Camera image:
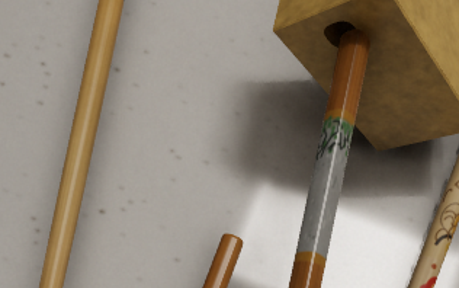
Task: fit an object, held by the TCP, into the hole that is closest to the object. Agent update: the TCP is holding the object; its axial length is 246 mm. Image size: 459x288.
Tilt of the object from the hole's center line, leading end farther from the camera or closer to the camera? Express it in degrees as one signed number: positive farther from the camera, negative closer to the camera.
-1

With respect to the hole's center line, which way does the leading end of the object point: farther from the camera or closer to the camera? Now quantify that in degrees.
1° closer
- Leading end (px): [356, 38]
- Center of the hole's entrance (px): [341, 34]
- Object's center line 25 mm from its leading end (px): [336, 133]

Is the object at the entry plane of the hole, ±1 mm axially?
Yes
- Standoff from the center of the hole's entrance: 0.5 mm
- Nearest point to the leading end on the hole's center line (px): [341, 36]
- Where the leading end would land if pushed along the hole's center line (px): [356, 36]
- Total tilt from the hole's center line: 1°
